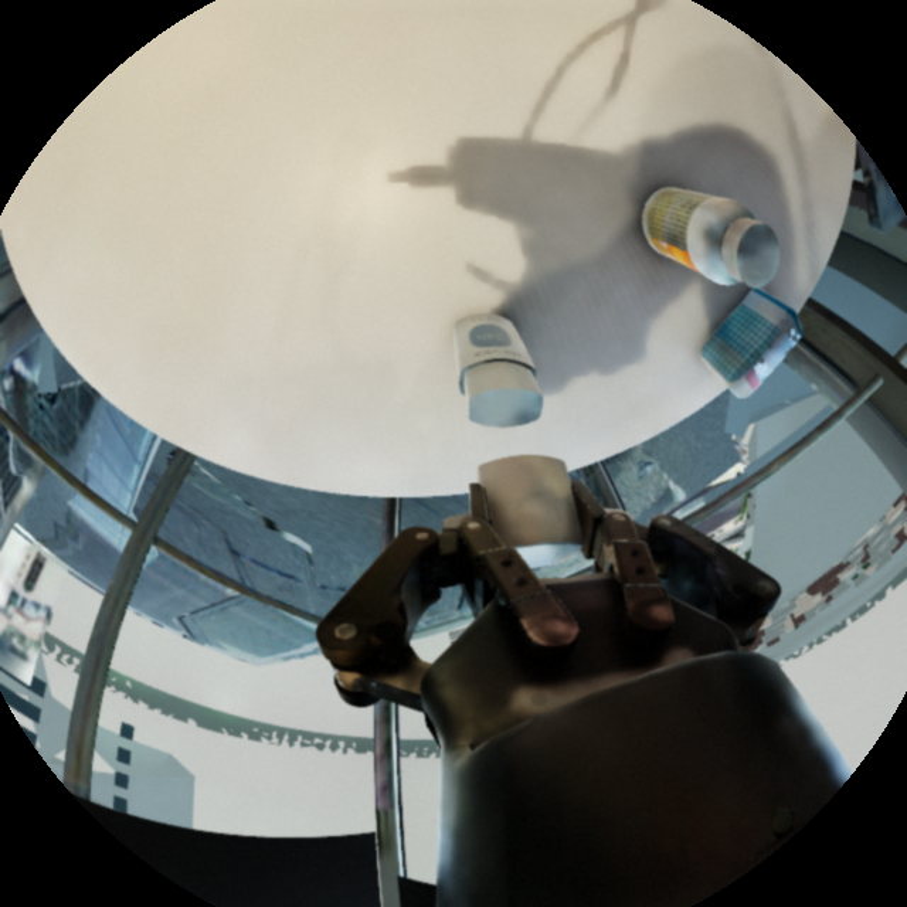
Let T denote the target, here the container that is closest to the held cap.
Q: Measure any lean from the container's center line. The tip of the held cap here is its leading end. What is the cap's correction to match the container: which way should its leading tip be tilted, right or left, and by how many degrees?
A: Left, 4 degrees
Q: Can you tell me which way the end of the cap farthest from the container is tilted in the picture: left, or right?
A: Left
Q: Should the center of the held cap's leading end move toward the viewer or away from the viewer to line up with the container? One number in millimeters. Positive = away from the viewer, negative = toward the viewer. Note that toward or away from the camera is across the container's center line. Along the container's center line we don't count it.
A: -20.2
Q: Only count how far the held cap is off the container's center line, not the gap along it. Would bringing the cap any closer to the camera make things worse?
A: No
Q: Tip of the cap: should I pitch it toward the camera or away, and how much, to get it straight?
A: Away, 8°
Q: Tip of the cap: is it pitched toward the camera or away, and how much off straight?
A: Toward, 8°
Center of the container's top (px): [506, 408]
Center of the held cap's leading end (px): [520, 472]
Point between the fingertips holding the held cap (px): [525, 499]
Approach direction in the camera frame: [-0.05, -0.69, 0.73]
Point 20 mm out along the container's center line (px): [513, 433]
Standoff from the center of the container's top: 27.4 mm
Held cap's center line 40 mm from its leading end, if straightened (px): [536, 539]
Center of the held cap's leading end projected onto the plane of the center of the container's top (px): [511, 437]
